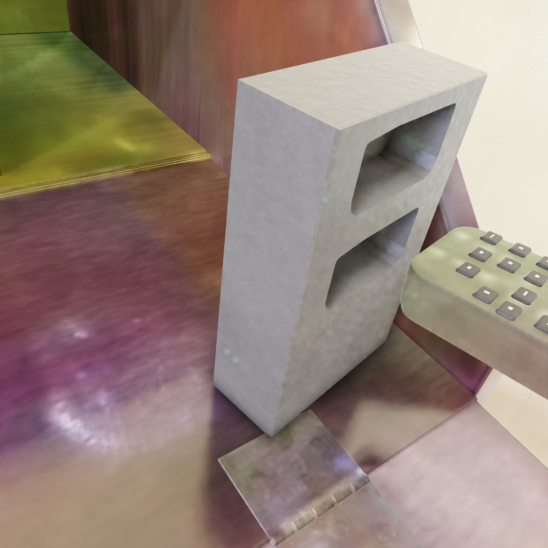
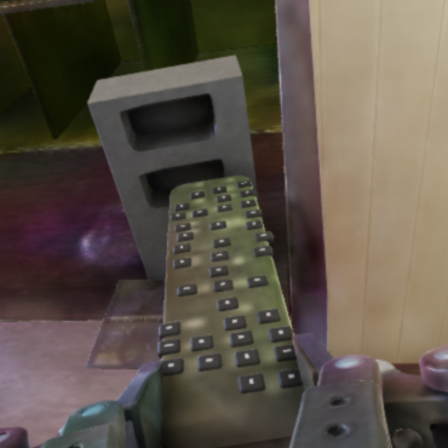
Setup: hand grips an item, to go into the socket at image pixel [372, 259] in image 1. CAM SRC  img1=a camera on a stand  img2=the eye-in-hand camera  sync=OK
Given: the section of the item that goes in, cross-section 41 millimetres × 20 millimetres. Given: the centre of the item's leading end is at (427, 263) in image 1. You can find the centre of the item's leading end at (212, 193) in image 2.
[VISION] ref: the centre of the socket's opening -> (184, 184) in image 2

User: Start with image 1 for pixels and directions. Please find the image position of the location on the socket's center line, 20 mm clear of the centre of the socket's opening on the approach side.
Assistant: (424, 291)
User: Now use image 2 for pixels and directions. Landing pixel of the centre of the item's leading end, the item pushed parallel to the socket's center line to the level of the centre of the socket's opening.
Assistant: (210, 181)
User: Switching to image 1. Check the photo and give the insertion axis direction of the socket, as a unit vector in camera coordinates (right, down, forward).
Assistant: [-0.71, -0.52, 0.47]
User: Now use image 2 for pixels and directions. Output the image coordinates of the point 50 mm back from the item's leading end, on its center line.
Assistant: (218, 250)
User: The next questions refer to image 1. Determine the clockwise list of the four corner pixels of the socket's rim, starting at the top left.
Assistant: (337, 256), (420, 205), (400, 261), (321, 316)
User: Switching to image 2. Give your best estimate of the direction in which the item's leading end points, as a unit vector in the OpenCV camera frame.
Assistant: [-0.07, -0.52, 0.85]
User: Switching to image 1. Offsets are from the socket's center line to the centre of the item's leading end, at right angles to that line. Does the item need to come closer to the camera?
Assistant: Yes.
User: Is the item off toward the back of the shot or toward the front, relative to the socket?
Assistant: Toward the back
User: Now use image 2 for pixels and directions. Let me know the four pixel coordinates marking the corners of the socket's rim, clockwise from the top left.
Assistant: (137, 173), (222, 158), (228, 196), (149, 209)
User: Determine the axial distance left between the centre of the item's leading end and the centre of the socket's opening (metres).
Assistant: 0.0125 m
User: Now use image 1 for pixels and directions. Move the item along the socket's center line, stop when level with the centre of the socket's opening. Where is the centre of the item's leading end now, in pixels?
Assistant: (396, 244)
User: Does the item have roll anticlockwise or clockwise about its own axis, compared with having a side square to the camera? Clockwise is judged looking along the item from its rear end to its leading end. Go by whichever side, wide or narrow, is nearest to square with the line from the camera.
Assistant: anticlockwise
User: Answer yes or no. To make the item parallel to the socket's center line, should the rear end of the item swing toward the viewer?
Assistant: no
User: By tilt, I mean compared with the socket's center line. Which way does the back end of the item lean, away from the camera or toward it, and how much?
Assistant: Toward the camera, 2 degrees.
